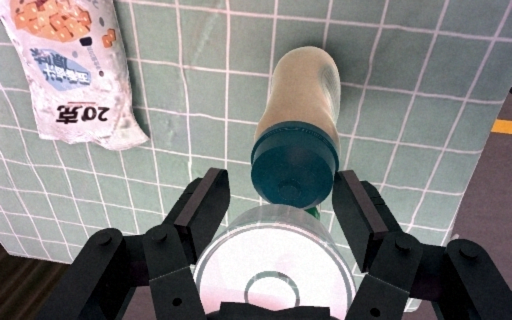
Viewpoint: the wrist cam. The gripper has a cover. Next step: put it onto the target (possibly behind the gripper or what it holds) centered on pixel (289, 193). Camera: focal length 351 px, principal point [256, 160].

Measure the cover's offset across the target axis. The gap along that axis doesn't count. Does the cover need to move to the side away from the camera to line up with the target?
Yes

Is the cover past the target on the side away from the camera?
No

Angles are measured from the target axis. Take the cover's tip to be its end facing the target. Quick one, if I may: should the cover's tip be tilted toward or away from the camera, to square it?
Toward

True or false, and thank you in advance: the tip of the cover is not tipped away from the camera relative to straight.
False
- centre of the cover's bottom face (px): [277, 261]
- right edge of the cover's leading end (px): [337, 272]
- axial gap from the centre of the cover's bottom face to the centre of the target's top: 43.0 mm
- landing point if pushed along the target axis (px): [288, 190]
